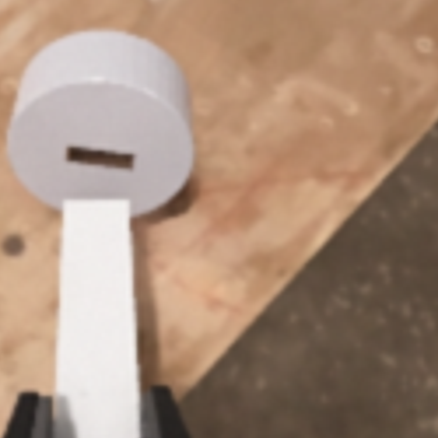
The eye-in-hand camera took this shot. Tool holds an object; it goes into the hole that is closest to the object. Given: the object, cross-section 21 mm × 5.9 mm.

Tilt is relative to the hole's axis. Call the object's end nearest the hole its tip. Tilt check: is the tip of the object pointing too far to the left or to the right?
left
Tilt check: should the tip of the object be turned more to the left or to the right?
right
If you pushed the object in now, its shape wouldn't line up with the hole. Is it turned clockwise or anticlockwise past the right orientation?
It's turned anticlockwise past it.
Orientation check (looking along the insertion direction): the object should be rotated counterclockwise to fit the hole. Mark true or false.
False
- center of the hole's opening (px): (100, 158)
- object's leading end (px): (96, 206)
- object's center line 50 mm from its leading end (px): (96, 338)
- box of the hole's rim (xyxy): [68, 147, 132, 168]
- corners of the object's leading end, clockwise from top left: (63, 200), (128, 199), (128, 211), (64, 212)
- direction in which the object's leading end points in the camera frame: [-0.02, -0.75, 0.66]
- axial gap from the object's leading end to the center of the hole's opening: 24.0 mm
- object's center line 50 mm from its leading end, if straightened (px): (84, 339)
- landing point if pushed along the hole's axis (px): (100, 156)
